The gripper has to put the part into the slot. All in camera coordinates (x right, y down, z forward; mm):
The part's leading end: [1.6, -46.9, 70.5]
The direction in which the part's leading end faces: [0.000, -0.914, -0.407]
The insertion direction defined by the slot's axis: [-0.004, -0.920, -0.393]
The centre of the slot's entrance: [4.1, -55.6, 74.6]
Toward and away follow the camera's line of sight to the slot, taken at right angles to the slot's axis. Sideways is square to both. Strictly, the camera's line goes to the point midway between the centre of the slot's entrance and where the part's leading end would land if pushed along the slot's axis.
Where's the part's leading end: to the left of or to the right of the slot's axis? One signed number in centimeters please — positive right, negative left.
-0.22

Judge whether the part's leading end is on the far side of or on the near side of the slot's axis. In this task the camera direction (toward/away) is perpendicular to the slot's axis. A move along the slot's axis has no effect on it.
Near side

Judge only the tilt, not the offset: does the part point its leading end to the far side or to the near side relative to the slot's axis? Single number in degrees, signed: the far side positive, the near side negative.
-0.9
